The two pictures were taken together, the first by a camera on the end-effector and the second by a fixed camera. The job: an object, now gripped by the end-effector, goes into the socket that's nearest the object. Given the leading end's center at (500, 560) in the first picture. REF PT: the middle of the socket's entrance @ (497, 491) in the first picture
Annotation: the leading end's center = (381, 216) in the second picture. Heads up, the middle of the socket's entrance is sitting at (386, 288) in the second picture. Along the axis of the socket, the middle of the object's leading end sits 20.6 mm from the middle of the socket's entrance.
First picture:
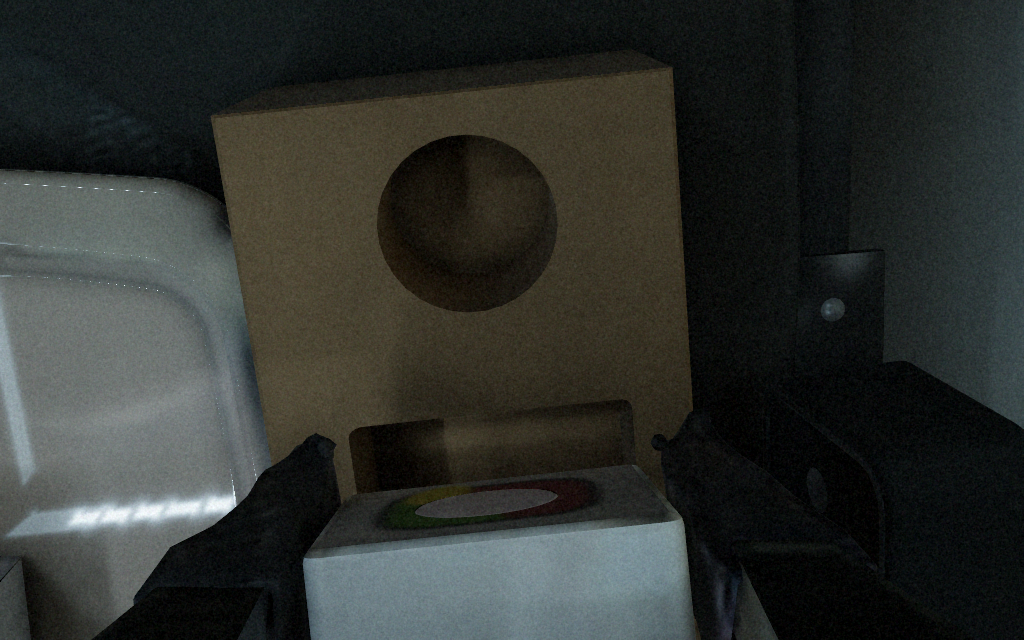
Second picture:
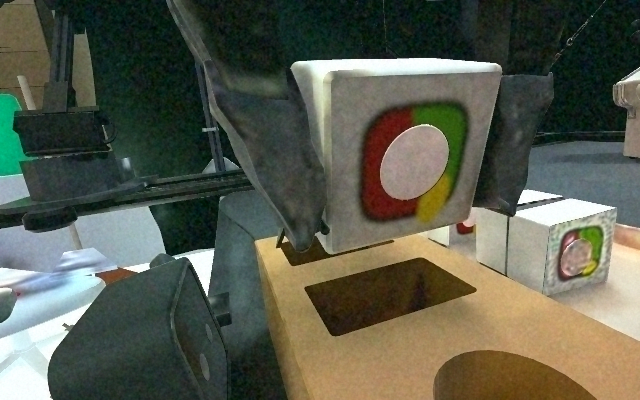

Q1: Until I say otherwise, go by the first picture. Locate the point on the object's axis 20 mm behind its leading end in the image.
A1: (499, 602)
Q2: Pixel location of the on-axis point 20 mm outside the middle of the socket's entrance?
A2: (499, 558)
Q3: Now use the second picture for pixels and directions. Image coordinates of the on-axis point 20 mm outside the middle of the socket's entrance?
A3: (381, 218)
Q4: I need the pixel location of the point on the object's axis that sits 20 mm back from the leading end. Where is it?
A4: (387, 140)
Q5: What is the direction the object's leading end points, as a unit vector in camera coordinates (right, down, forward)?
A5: [0.03, 0.88, 0.47]
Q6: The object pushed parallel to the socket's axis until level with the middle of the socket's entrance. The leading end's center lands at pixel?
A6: (385, 289)
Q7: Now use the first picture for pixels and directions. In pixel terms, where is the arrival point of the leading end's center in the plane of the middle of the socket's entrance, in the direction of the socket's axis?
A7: (498, 490)
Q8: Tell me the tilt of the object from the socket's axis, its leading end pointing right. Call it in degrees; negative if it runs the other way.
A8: 1
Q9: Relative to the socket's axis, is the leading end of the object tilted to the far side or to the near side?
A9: far side
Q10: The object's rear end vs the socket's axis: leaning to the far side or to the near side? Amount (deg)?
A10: 15° to the near side
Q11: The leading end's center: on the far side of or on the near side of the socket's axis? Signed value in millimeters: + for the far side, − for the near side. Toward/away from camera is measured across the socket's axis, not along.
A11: -0.1
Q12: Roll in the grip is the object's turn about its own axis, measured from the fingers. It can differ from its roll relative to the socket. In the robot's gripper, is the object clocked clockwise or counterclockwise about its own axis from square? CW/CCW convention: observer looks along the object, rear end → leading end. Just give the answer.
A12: counterclockwise
